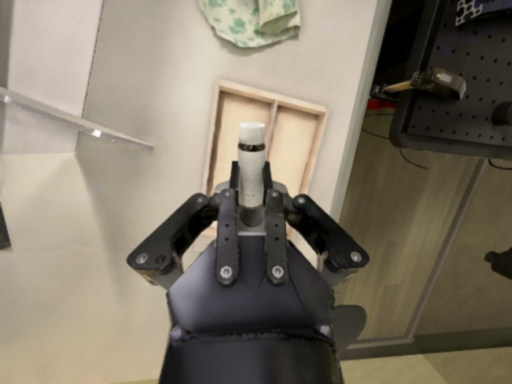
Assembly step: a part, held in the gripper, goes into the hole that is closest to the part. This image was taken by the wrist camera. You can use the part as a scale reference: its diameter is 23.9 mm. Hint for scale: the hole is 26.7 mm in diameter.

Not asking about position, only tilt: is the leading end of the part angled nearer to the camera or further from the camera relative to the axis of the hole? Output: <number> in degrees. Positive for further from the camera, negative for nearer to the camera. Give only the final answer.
-10
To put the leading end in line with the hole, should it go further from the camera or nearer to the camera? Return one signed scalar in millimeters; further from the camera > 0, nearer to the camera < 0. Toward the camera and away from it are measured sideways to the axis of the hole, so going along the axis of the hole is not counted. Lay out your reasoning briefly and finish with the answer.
Leading end at (250, 202), hole at (251, 216)
Gap along the axis ≈ 21.0 mm
Pushed straight in, it lands at (246, 214)
Its miss has a component of 0.2 px further from the camera
Scale that way ≈ 0.72 px/mm
Offset = 0.2 / 0.72 = 0.3 mm
=> -0.3
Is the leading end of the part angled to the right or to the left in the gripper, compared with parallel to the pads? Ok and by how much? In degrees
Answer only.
0°
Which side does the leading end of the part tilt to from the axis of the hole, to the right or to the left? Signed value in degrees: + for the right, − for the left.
15
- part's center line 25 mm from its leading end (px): (251, 181)
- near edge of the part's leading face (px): (247, 209)
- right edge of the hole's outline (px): (262, 221)
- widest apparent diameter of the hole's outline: 24 px
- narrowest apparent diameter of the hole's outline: 19 px
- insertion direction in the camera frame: [-0.24, 0.67, 0.70]
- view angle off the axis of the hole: 37°
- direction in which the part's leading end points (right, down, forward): [-0.03, 0.84, 0.54]
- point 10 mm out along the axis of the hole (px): (253, 211)
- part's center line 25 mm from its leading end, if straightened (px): (256, 186)
